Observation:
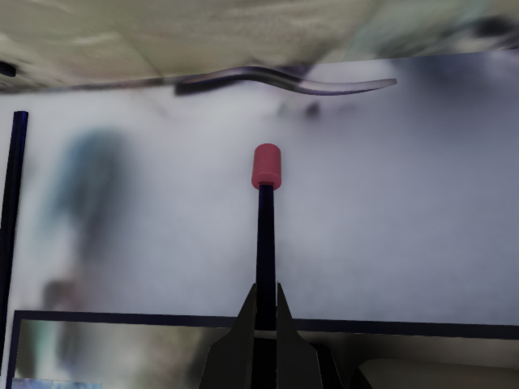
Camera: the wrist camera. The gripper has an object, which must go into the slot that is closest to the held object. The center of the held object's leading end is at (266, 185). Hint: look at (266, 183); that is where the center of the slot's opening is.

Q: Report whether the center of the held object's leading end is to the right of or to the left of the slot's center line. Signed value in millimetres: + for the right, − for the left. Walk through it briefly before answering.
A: Leading end at (266, 185), slot at (266, 183)
Gap along the axis ≈ 4.6 mm
Pushed straight in, it lands at (266, 180)
Its miss has a component of 0.1 px to the right
Scale that way ≈ 1.35 px/mm
Offset = 0.1 / 1.35 = 0.1 mm
Final answer: 0.1

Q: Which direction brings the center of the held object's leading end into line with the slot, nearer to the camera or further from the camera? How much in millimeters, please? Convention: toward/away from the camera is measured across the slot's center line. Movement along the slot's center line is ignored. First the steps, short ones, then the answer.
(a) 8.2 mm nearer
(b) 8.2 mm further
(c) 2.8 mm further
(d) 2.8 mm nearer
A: Leading end at (266, 185), slot at (266, 183)
Gap along the axis ≈ 4.6 mm
Pushed straight in, it lands at (266, 180)
Its miss has a component of 2.4 px nearer to the camera
Scale that way ≈ 0.85 px/mm
Offset = 2.4 / 0.85 = 2.8 mm
Final answer: c

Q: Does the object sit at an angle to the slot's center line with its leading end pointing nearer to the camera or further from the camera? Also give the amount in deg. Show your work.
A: If it were straight, the object would be seen about 52° from end-on
It's seen about 52° from end-on
Its back end leans 52 - 52 = 0°
Final answer: 0°

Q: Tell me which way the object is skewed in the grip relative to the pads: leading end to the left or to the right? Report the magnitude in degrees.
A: Left, 1°

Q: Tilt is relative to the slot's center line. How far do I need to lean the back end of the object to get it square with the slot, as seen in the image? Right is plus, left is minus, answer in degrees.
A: -2°
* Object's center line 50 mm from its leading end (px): (266, 255)
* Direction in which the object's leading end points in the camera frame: [0.02, -0.81, 0.58]
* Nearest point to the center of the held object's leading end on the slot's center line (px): (266, 187)
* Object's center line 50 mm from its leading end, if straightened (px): (263, 255)
